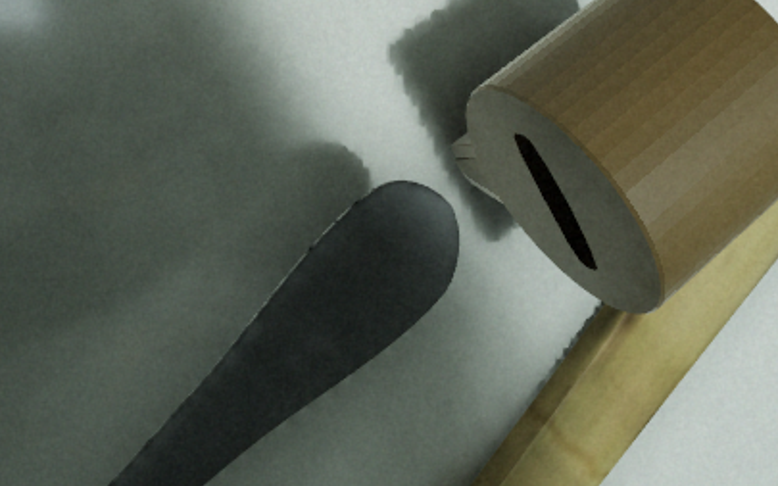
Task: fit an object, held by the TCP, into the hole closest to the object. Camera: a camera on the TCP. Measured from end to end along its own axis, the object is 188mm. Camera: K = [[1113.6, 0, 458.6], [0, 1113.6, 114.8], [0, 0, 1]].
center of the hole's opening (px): (557, 204)
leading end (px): (449, 206)
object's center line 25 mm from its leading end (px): (333, 314)
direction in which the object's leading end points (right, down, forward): [0.67, -0.60, 0.44]
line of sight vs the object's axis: 68 deg
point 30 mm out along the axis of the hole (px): (412, 324)
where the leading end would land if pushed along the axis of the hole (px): (512, 155)
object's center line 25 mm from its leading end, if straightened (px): (322, 306)

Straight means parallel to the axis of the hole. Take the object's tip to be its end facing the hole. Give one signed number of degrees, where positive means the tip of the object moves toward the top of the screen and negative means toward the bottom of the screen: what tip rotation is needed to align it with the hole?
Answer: -4

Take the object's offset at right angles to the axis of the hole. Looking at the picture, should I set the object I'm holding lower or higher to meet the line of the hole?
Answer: lower

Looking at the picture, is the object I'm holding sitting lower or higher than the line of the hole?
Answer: higher

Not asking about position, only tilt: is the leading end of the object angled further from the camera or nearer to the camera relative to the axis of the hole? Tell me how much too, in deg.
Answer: 6 deg further

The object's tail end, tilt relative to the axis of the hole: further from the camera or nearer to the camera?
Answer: nearer
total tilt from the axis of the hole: 8 deg
